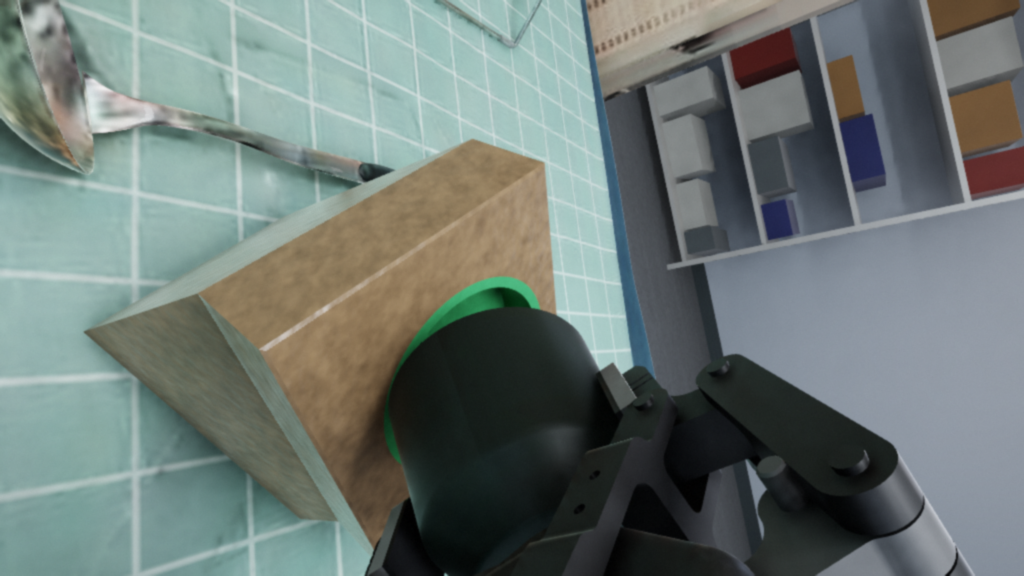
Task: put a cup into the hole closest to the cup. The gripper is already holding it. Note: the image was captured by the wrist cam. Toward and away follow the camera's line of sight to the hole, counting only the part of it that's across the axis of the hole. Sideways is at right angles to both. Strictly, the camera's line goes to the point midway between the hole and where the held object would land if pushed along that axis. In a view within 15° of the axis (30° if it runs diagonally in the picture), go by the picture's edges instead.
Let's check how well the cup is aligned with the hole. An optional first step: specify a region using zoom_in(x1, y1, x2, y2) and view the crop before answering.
zoom_in(260, 56, 780, 576)
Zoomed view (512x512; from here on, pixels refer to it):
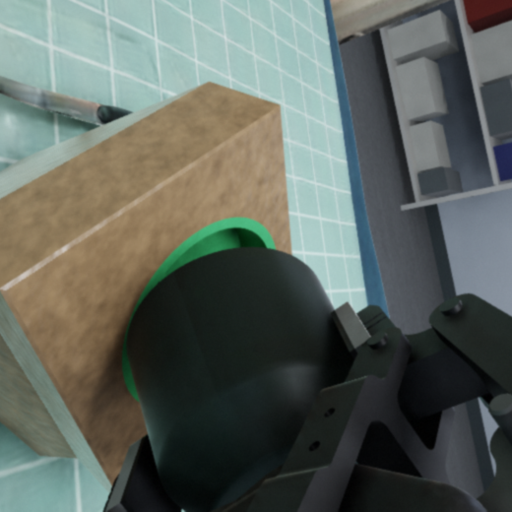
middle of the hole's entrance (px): [208, 314]
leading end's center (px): [230, 331]
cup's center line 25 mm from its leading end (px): [250, 382]
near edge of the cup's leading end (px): [169, 273]
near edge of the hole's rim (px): [159, 281]
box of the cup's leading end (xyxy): [126, 246, 325, 402]
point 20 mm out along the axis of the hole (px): [244, 338]
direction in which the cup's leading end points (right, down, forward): [-0.29, -0.54, 0.79]
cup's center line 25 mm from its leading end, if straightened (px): [281, 366]
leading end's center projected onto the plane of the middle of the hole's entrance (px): [193, 306]
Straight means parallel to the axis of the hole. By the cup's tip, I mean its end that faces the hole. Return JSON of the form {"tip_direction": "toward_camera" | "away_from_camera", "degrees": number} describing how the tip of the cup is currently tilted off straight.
{"tip_direction": "away_from_camera", "degrees": 19}
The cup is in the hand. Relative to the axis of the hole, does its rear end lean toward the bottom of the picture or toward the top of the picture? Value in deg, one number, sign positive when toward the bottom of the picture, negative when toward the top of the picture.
24
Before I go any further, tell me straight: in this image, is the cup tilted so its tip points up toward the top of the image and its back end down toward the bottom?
Yes
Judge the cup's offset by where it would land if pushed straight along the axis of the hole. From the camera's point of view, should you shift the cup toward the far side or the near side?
The far side
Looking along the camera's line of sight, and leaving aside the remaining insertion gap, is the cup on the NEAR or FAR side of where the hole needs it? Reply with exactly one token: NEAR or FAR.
NEAR
